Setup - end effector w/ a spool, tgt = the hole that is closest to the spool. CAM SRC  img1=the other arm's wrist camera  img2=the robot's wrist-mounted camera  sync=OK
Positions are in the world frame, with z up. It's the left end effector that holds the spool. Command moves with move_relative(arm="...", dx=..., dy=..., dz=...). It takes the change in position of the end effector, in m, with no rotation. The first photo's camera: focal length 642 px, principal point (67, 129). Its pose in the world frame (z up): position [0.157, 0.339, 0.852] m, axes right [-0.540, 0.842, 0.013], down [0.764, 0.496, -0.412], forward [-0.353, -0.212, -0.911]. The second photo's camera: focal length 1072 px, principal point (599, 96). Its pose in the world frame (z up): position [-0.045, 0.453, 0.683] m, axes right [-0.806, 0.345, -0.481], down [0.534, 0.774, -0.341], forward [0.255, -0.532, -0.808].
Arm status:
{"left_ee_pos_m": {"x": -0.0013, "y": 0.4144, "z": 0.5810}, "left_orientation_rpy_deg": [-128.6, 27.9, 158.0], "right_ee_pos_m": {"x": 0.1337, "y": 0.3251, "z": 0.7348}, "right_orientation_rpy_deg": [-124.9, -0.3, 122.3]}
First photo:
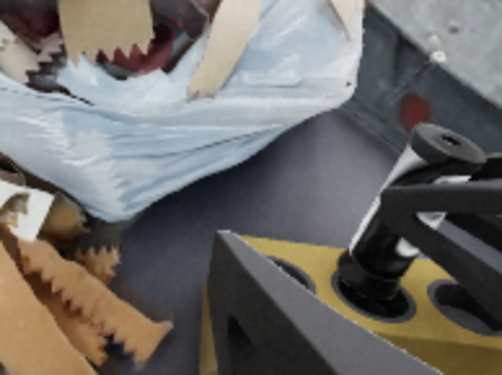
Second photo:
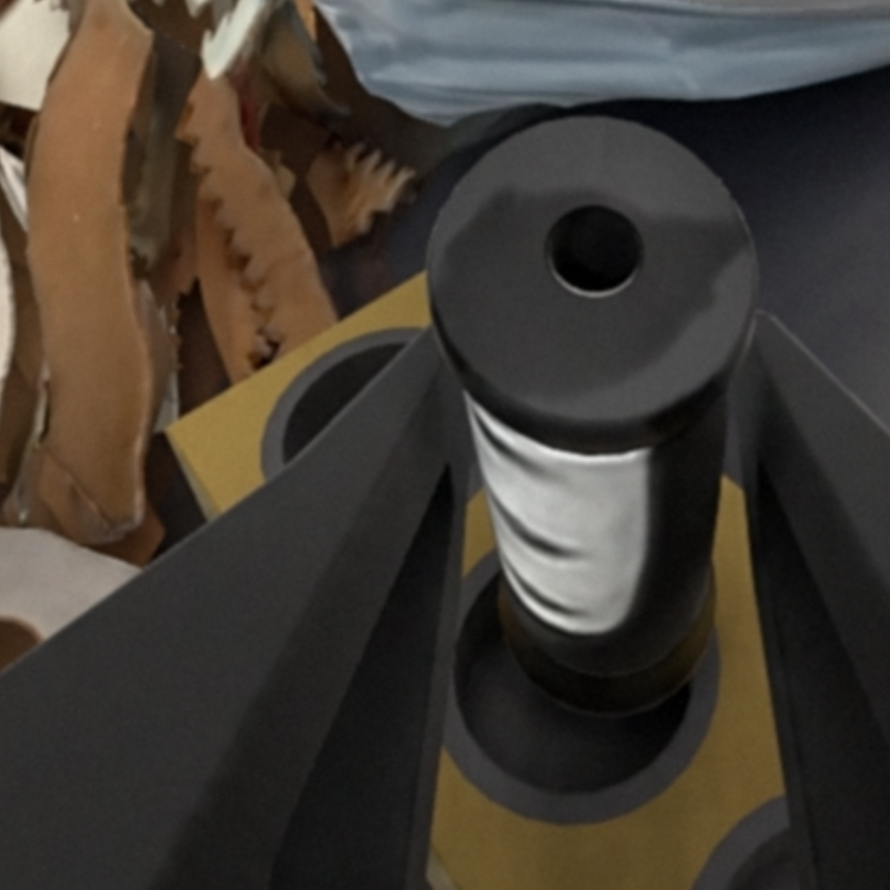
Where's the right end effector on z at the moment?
0.7348

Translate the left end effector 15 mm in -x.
move_relative(arm="left", dx=-0.0150, dy=0.0000, dz=0.0000)
